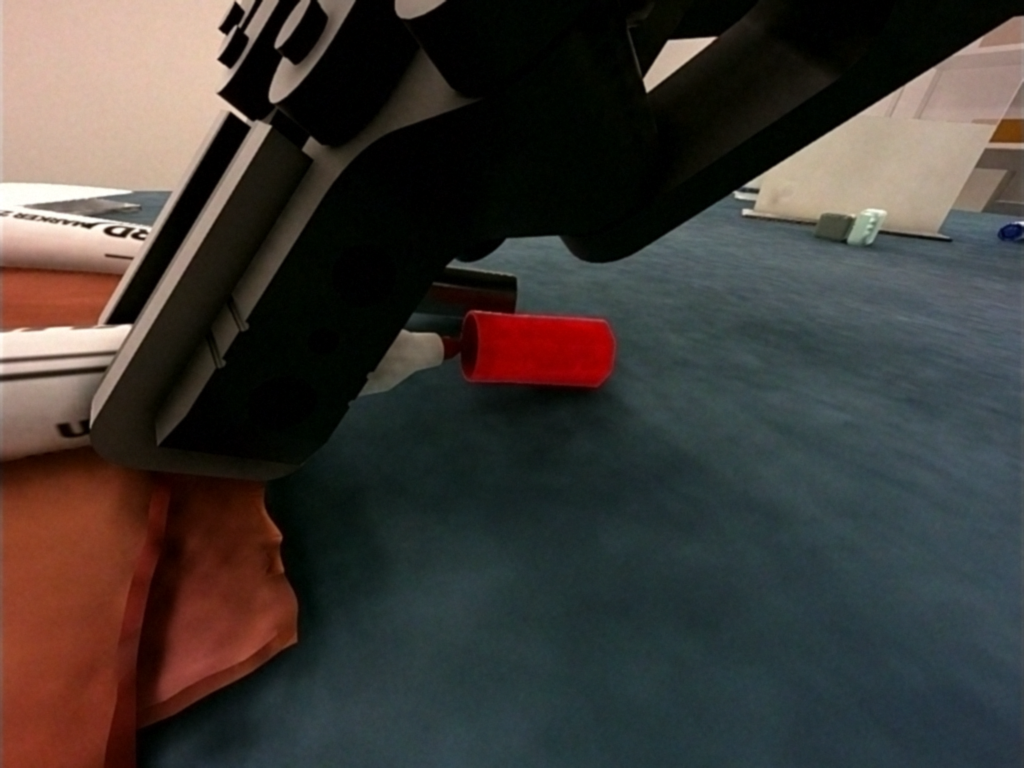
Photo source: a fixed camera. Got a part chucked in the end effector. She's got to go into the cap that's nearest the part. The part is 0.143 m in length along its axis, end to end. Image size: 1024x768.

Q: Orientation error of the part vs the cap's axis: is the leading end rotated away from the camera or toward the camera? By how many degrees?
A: 19° away

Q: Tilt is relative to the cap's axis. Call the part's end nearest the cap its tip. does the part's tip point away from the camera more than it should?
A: yes

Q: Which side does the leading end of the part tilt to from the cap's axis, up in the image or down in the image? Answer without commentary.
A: up

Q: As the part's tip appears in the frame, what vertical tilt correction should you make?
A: Tip tilted down
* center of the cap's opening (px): [468, 345]
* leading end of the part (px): [461, 346]
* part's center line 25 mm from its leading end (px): [334, 360]
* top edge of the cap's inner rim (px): [470, 314]
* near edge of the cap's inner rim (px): [478, 346]
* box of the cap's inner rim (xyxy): [460, 314, 478, 377]
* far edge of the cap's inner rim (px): [460, 345]
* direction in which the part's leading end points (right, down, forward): [0.75, -0.15, 0.64]
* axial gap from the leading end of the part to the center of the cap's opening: 1.7 mm
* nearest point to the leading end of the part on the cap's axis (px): [460, 345]
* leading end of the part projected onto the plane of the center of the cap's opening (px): [468, 347]
